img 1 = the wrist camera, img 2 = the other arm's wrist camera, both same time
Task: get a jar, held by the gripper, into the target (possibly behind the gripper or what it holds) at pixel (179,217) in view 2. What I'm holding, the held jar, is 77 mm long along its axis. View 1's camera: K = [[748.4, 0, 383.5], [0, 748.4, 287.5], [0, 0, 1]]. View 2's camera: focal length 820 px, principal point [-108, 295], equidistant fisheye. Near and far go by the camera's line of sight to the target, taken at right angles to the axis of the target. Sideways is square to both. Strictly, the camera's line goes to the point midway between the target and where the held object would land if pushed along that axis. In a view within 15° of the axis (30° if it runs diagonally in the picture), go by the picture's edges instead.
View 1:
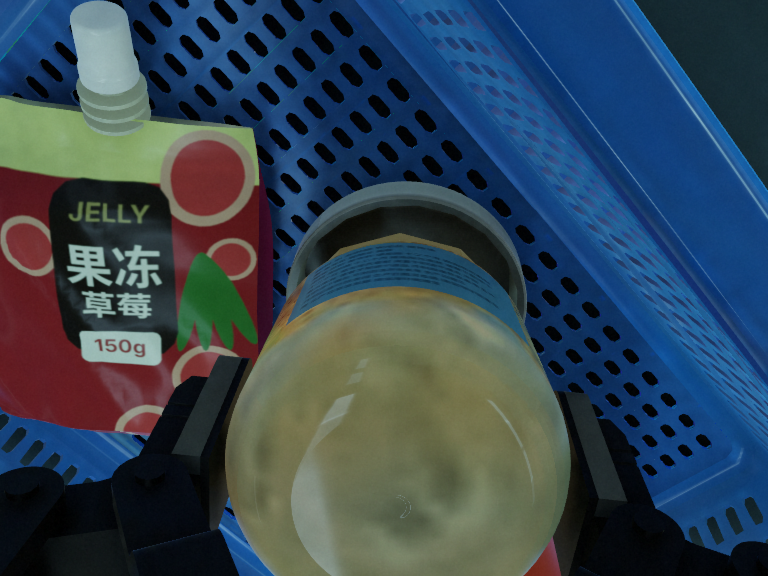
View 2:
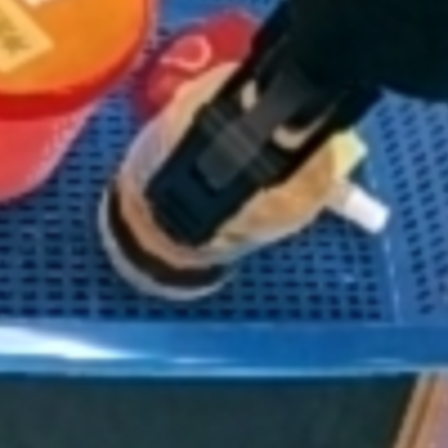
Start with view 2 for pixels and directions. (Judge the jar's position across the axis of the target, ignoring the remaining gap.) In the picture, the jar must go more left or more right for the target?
More right
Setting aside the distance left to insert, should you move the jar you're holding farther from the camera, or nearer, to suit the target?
Nearer
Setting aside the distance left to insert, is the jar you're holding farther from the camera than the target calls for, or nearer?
Farther
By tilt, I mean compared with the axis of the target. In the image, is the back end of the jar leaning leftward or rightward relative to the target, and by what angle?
Rightward, 11.1°
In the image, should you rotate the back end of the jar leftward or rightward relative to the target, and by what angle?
Leftward, 11.1°
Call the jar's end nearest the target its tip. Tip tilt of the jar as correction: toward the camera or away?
As correction, the tip should be tilted 2.2° toward the camera.
